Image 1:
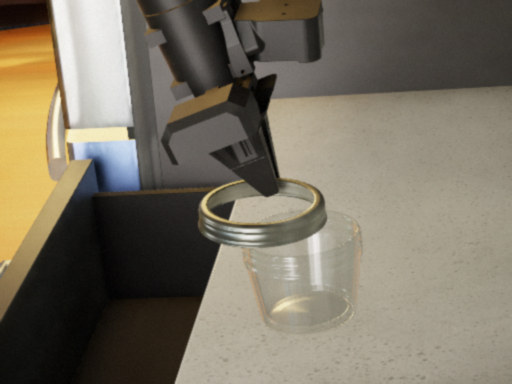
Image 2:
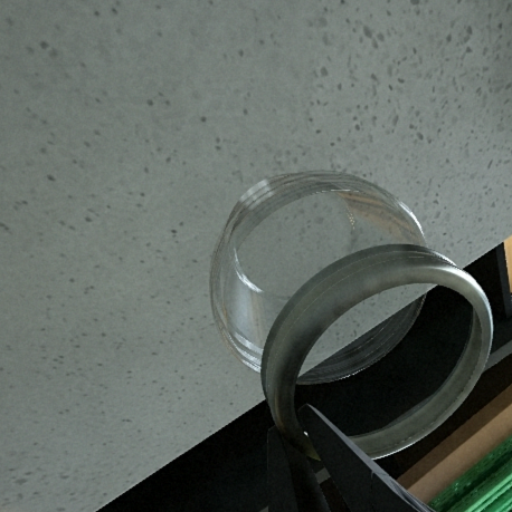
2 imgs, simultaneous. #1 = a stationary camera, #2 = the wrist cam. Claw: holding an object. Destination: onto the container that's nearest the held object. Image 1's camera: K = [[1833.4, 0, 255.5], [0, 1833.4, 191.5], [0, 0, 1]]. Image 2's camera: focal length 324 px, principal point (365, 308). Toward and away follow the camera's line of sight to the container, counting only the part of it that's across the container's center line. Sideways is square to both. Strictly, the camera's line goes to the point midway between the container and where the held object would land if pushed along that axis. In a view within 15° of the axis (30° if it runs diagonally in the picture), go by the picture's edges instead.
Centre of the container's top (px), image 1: (300, 232)
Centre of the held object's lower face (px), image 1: (262, 221)
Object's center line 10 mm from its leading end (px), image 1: (261, 207)
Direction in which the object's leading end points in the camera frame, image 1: [0.07, 0.92, 0.39]
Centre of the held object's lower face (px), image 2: (379, 354)
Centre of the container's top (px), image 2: (336, 299)
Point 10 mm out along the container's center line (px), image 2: (346, 313)
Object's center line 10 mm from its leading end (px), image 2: (390, 369)
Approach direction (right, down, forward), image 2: [-0.40, -0.49, 0.77]
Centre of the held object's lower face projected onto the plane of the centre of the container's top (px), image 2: (368, 338)
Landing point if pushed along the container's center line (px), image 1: (264, 235)
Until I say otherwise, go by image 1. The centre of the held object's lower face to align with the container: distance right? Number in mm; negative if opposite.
25.4
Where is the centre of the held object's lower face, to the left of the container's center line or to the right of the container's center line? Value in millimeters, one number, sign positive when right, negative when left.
-25.4
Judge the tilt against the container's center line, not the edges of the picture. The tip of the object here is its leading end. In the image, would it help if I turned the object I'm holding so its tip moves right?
Yes
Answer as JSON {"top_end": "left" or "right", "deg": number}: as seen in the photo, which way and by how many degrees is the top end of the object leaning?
{"top_end": "right", "deg": 2}
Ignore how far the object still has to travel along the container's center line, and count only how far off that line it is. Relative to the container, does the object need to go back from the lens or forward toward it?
Forward toward the lens, 1.4 mm.
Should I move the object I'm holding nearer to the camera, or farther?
I should move it nearer.
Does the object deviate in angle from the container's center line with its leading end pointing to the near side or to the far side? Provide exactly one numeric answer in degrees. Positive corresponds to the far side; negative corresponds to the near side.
1
